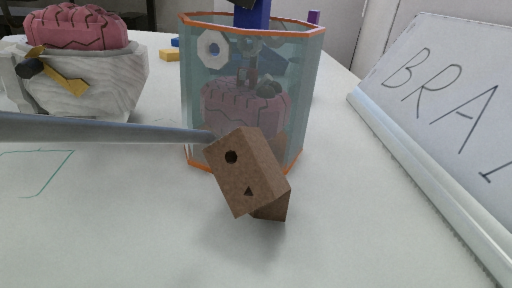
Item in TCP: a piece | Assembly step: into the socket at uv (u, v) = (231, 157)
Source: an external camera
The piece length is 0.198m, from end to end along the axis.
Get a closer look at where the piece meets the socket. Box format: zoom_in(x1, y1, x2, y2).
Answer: zoom_in(160, 90, 260, 190)
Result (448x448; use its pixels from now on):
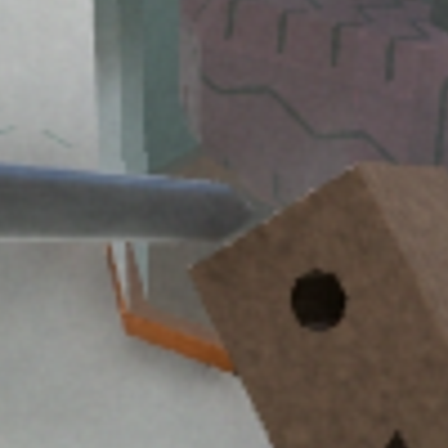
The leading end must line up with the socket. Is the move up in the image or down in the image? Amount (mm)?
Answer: down, 10 mm
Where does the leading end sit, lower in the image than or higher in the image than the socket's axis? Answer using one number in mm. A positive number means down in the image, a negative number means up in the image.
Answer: -10
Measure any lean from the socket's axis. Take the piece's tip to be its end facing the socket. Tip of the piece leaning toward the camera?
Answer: No
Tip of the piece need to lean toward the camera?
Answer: Yes
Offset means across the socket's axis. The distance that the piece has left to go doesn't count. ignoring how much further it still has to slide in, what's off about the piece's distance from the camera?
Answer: it's too far
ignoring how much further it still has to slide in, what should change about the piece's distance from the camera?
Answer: make it closer
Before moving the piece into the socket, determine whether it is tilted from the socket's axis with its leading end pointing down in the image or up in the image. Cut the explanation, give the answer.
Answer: down
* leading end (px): [246, 213]
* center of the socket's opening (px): [318, 300]
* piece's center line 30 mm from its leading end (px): [83, 205]
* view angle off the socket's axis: 26.8 deg
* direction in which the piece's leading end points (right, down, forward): [0.34, 0.00, 0.94]
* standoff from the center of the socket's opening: 9 mm
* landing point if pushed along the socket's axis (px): [283, 212]
